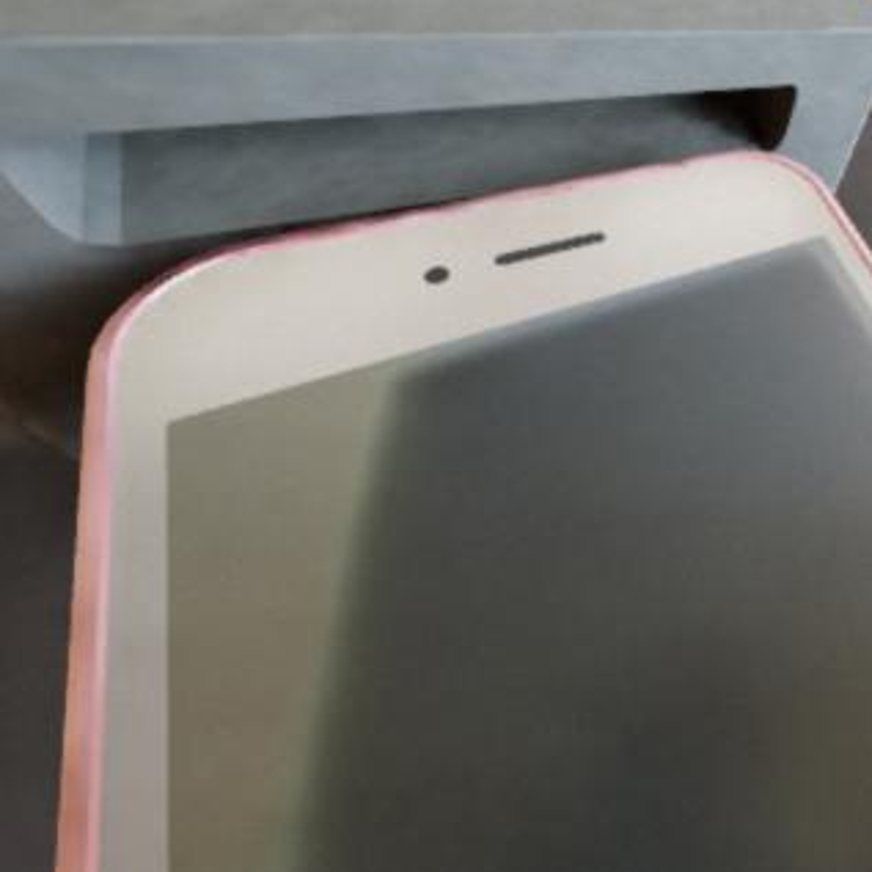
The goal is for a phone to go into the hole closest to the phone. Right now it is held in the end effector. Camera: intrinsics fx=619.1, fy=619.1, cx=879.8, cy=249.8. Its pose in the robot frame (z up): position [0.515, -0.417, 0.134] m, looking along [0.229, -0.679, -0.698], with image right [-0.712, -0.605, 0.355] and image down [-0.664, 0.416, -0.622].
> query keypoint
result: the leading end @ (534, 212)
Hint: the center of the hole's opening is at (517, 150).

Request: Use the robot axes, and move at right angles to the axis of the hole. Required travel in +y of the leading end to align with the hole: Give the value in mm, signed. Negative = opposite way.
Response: 0.6
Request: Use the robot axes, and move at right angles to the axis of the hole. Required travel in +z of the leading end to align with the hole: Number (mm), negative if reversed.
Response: 6.9
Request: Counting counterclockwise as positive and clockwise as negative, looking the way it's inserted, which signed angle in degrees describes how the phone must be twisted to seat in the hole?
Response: -4°
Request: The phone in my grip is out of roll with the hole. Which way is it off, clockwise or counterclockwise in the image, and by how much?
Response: Counterclockwise, by 4°.
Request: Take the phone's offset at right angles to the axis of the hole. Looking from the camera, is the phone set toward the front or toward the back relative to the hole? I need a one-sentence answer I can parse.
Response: It is set toward the back.
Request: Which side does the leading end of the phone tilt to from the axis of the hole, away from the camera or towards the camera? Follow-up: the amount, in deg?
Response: Away, 1°
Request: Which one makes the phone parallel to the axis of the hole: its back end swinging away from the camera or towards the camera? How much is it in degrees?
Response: Away, 1°
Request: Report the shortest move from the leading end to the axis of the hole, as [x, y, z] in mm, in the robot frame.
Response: [0.2, 0.6, 6.9]
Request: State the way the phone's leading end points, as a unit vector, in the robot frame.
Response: [0.95, -0.30, -0.03]
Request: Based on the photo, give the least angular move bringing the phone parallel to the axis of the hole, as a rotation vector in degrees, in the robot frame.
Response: [0, -1, 0]
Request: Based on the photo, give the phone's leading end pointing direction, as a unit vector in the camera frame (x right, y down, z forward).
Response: [-0.51, -0.74, 0.44]
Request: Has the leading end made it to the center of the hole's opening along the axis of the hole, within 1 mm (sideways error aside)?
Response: No
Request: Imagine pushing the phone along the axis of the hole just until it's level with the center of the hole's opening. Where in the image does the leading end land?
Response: (526, 190)
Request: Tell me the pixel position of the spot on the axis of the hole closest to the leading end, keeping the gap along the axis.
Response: (526, 173)
